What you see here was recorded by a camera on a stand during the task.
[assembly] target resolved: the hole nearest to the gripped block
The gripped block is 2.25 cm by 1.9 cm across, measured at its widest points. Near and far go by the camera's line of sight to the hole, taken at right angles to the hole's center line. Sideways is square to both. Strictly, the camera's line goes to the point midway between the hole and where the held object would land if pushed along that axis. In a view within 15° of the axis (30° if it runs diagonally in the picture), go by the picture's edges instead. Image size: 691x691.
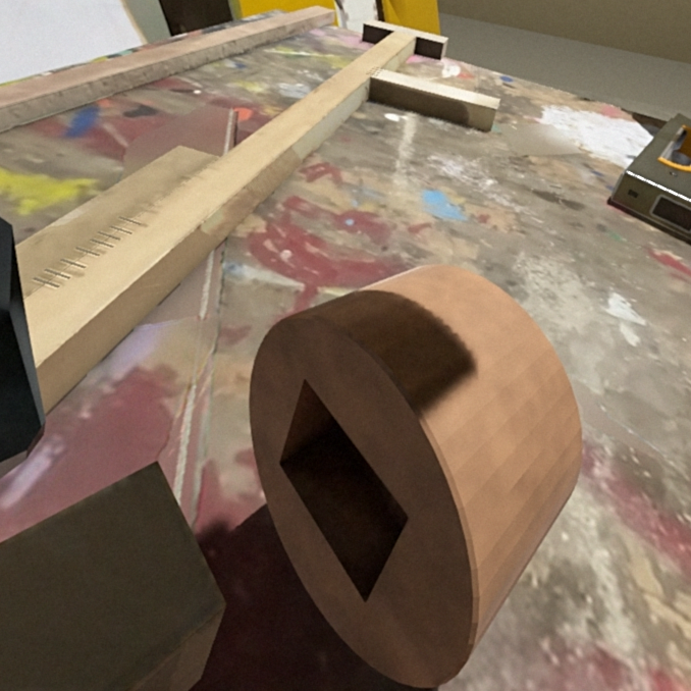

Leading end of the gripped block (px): [178, 564]
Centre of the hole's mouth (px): [333, 486]
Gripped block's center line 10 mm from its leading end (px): [96, 623]
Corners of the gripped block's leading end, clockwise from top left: [157, 458], [228, 604], [201, 678], [141, 533]
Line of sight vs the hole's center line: 63°
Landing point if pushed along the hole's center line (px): [301, 476]

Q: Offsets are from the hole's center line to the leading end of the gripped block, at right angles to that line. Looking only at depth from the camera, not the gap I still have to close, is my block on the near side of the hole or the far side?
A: It's on the far side.

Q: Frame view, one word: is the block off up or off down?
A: up

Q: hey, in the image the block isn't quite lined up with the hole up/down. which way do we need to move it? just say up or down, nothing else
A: down

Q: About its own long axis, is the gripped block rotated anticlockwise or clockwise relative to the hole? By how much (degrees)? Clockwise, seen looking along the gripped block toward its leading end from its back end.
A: 1° clockwise

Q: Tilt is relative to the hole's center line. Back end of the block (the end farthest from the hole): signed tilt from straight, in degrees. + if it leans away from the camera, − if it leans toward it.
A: -3°

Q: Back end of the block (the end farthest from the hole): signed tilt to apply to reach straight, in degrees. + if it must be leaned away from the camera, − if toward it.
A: 3°
